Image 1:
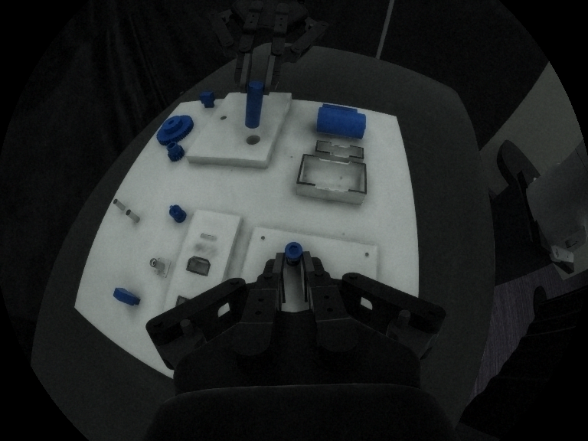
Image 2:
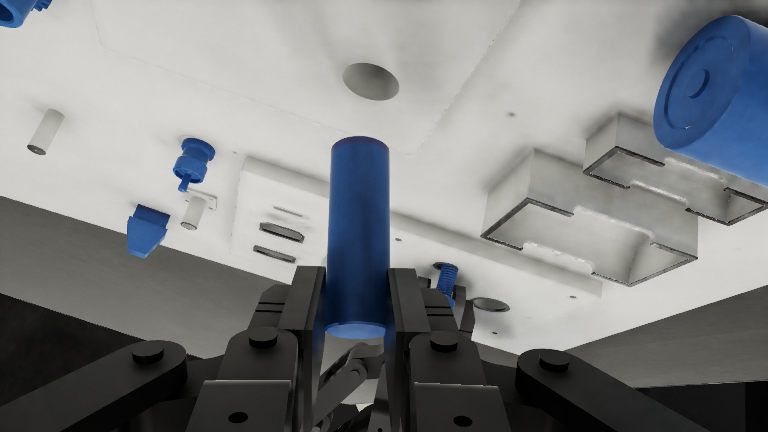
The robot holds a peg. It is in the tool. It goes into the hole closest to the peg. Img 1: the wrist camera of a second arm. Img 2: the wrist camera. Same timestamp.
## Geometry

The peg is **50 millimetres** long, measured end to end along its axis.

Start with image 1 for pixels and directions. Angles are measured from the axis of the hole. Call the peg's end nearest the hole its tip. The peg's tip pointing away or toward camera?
away
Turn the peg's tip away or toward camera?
toward
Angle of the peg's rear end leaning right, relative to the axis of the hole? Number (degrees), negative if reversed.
12.3
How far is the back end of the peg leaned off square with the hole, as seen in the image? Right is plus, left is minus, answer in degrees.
12.3°
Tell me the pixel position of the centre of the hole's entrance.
(253, 139)
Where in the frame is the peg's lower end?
(252, 124)
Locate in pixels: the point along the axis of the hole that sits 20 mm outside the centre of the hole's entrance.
(250, 126)
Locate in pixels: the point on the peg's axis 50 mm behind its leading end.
(256, 84)
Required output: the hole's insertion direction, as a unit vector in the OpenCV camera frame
[0.02, 0.45, 0.89]
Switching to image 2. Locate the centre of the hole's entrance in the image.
(370, 82)
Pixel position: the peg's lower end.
(360, 149)
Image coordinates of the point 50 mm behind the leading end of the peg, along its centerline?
(356, 330)
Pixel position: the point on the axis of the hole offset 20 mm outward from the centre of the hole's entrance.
(353, 140)
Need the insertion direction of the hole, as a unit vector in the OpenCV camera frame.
[0.22, -0.88, 0.42]
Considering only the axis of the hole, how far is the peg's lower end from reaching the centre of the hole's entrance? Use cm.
2.26 cm
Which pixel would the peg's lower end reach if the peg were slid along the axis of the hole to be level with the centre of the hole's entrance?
(379, 84)
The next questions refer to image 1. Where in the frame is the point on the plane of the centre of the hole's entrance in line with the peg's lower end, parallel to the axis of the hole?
(255, 139)
